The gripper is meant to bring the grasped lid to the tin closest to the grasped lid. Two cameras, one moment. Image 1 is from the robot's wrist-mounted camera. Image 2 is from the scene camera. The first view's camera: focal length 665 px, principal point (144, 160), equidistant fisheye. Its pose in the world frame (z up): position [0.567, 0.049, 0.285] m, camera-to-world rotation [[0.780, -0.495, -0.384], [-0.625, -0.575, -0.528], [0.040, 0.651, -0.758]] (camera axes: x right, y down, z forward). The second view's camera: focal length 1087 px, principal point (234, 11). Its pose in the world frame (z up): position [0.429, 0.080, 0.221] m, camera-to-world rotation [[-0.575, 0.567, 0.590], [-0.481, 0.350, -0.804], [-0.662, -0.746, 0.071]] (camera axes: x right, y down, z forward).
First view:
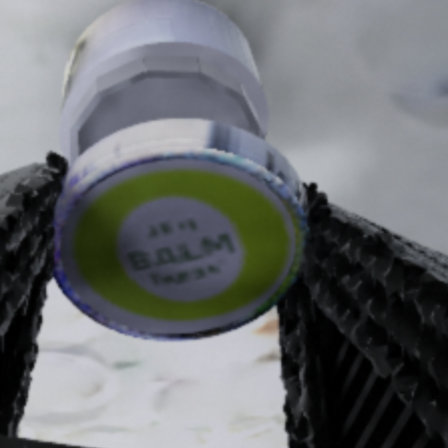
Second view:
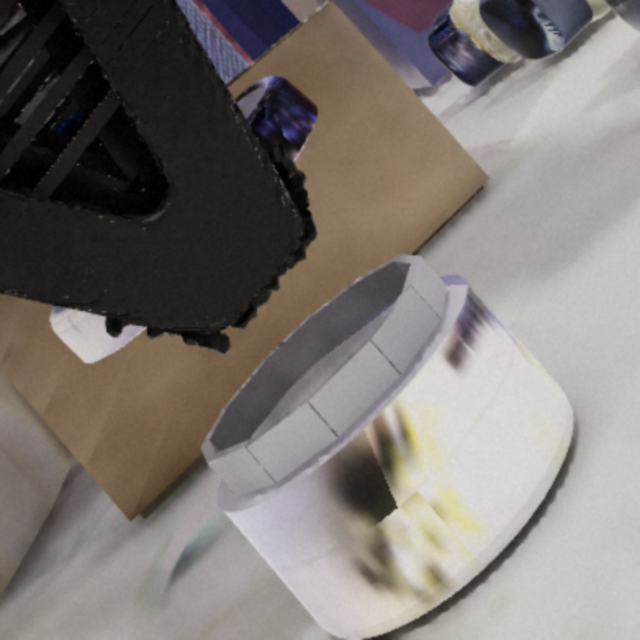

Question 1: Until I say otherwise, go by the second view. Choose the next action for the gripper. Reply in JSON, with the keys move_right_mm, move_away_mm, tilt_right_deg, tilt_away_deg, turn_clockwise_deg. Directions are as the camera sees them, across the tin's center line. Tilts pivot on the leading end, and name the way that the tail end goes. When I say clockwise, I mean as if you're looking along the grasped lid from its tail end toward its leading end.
{"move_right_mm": 0.2, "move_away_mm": -0.6, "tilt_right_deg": 6, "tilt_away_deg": 6, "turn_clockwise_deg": 0}
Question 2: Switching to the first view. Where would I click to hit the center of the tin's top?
(166, 151)
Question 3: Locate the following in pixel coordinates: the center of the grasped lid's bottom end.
(178, 229)
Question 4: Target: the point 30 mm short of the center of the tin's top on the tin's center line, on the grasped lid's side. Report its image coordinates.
(179, 281)
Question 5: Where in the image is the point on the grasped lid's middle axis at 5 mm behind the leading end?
(177, 250)
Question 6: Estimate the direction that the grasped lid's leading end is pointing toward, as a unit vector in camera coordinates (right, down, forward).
[0.05, -0.56, 0.83]
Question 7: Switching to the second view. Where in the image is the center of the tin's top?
(309, 351)
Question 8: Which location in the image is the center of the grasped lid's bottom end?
(201, 230)
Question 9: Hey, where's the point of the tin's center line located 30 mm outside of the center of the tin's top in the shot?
(146, 164)
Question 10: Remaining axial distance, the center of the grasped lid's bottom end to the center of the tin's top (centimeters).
1.9 cm
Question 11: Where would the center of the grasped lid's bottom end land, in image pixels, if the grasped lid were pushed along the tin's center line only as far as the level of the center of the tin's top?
(307, 352)
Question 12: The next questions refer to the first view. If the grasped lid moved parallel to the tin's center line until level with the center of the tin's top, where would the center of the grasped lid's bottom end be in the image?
(169, 150)
